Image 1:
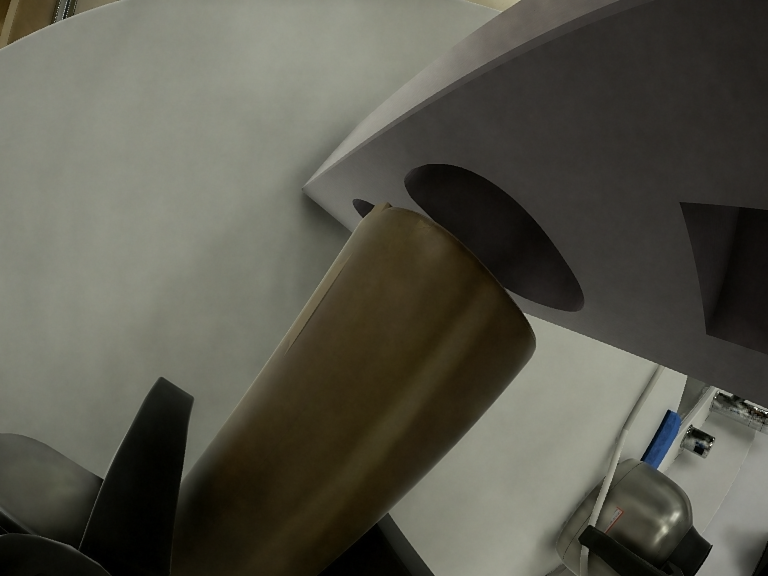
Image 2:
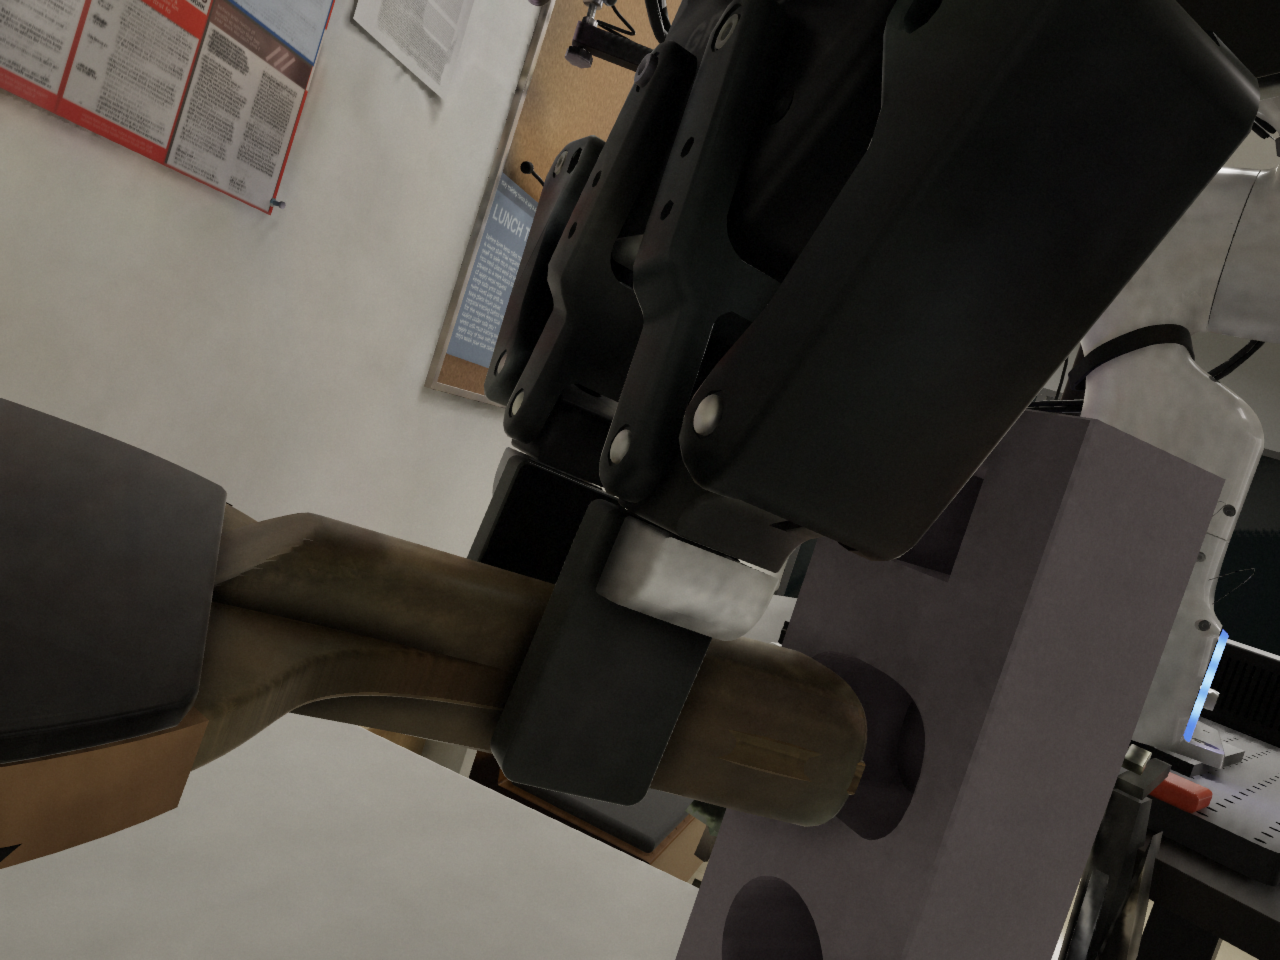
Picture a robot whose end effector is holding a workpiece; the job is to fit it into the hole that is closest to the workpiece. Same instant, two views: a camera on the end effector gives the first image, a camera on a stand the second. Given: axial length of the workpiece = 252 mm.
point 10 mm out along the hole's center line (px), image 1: [459, 294]
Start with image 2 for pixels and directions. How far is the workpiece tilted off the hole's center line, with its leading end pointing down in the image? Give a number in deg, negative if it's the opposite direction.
4
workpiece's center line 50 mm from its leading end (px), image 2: [552, 674]
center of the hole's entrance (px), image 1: [494, 245]
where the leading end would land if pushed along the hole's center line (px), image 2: [838, 740]
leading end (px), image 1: [456, 278]
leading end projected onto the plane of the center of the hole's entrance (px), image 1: [485, 238]
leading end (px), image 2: [804, 735]
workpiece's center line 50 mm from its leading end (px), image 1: [262, 510]
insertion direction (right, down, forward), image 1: [0.60, -0.79, 0.07]
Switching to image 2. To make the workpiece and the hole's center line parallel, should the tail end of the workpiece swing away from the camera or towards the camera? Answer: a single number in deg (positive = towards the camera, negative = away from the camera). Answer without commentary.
2
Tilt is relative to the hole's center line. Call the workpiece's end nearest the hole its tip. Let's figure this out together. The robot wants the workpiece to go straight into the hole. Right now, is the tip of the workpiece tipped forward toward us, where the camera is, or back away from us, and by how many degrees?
Forward toward us, 2 degrees.
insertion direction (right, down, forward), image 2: [0.84, 0.25, 0.47]
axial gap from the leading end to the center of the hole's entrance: 8.1 mm
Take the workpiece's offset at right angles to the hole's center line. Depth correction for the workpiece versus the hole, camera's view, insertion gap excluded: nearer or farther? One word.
nearer
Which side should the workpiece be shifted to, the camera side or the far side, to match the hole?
The camera side, 1.9 mm.
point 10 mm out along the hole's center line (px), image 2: [803, 733]
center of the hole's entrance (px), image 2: [845, 739]
